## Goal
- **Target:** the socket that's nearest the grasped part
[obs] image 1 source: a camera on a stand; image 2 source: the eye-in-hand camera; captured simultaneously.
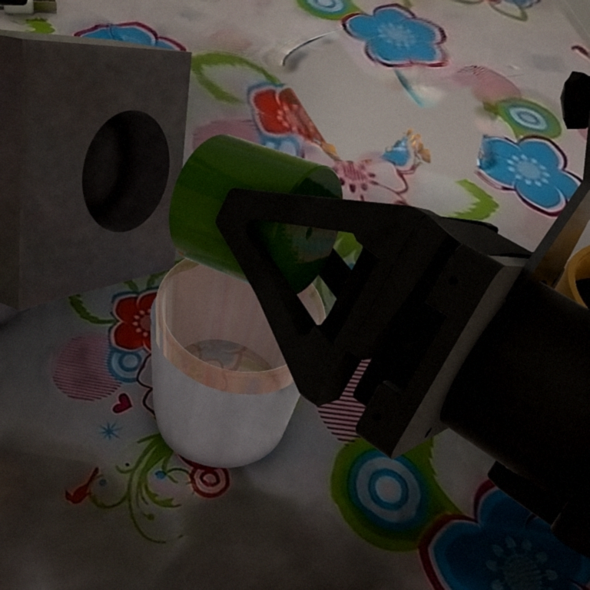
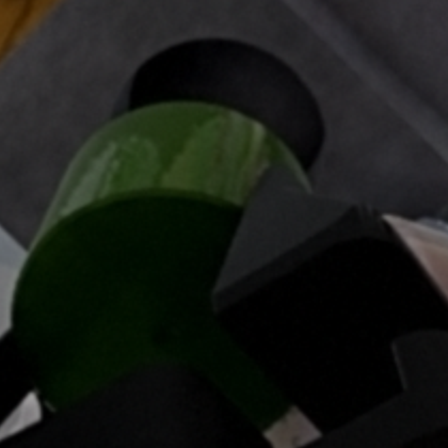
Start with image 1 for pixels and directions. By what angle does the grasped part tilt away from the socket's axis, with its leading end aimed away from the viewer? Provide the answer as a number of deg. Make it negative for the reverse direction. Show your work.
Leading end at (212, 198)
30 mm back along its center line: (274, 221)
If it were straight, that would be at (274, 215)
The difference has a component of 1.6 px away from the viewer
At about 1.37 px/mm, that's 1.6 / 1.37 = 1.2 mm
Its tail end leans asin(1.2 / 30) = 2° that way, so its leading end points toward the viewer
Answer: -2
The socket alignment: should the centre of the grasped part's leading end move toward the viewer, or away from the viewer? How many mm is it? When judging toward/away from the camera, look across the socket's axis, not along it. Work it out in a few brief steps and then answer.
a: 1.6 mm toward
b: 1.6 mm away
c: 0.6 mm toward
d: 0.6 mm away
Image 1: leading end at (212, 198), socket at (128, 172)
Image 2: leading end at (185, 225), socket at (215, 145)
Let g be the gap along the axis, d the offset away from image 1's camera, and s the offset downward in image 1
s ≈ 1.5 mm
In image 1 it looks 33.8 mm out along the axis: 0.74 g + 0.67 d = 33.8
In image 2 it looks 17.1 mm out along the axis: 0.32 g - 0.73 d + 0.6 s = 17.1
Solving: g = 47.1 mm, d = -1.6 mm
Answer: b
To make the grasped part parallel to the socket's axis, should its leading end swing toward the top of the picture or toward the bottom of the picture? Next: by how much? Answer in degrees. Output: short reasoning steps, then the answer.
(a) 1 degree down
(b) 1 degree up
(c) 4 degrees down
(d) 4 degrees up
Leading end at (212, 198)
30 mm back along its center line: (274, 221)
If it were straight, that would be at (274, 215)
The difference has a component of 5.3 px toward the bottom of the picture
At about 2.64 px/mm, that's 5.3 / 2.64 = 2.0 mm
Its tail end leans asin(2.0 / 30) = 4° that way, so its leading end points toward the top of the picture
Answer: c
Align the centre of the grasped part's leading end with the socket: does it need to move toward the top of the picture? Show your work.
Leading end at (212, 198), socket at (128, 172)
Gap along the axis ≈ 47.3 mm
Pushed straight in, it lands at (124, 175)
Its miss has a component of 3.5 px toward the bottom of the picture
Scale that way ≈ 2.35 px/mm
Offset = 3.5 / 2.35 = 1.5 mm
Answer: Yes
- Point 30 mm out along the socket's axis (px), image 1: (182, 186)
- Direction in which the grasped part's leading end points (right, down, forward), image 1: [-0.84, -0.34, 0.43]
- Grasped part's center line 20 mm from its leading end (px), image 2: (177, 268)
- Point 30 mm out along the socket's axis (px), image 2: (200, 186)
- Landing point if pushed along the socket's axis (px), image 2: (212, 153)
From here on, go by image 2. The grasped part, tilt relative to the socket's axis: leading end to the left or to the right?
Left
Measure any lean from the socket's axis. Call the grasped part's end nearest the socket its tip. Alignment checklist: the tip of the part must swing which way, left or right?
right
